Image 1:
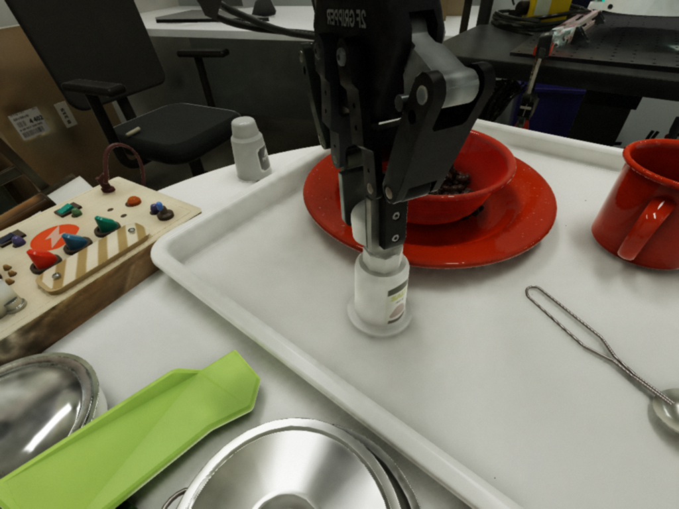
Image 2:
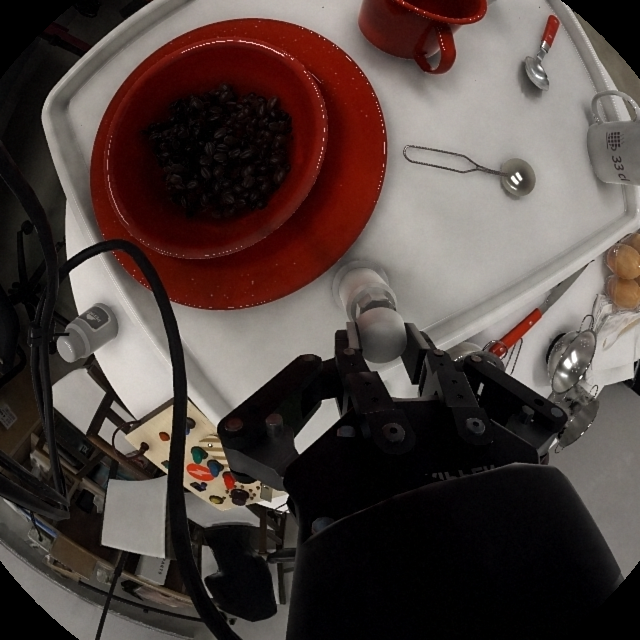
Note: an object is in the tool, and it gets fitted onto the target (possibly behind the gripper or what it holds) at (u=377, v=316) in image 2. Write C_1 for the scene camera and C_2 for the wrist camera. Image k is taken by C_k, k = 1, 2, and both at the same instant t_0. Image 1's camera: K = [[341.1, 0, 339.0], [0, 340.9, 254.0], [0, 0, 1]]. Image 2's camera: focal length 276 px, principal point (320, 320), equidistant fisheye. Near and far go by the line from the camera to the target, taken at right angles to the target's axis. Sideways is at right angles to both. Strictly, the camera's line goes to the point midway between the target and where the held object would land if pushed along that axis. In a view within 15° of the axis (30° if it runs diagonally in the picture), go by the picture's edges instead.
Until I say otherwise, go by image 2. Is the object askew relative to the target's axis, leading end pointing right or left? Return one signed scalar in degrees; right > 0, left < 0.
9
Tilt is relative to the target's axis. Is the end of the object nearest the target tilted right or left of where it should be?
right
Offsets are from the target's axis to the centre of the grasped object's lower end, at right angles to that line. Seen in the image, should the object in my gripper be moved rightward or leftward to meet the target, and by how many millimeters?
Rightward, 3.6 mm
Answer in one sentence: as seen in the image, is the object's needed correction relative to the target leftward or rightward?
Its needed correction is rightward.
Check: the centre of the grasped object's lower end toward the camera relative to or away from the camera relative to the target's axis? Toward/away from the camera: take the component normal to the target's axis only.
Away
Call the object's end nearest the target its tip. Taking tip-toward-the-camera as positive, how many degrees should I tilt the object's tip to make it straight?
-6 degrees
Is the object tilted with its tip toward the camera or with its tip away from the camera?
It's tilted 6° with its tip toward the camera.
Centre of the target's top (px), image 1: (383, 246)
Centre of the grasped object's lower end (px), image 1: (377, 229)
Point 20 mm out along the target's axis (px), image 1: (384, 221)
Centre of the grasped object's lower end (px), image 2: (379, 330)
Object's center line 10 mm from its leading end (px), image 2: (381, 339)
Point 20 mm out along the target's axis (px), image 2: (385, 329)
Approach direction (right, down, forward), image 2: [-0.03, -0.39, 0.92]
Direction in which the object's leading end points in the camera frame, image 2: [0.04, -0.53, 0.85]
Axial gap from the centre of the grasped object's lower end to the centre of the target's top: 13.5 mm
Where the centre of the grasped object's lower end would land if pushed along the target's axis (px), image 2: (374, 321)
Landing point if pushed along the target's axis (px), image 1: (376, 246)
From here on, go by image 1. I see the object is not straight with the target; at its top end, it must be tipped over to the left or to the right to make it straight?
It must be tipped to the right.
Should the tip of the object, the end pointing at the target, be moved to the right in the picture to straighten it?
No
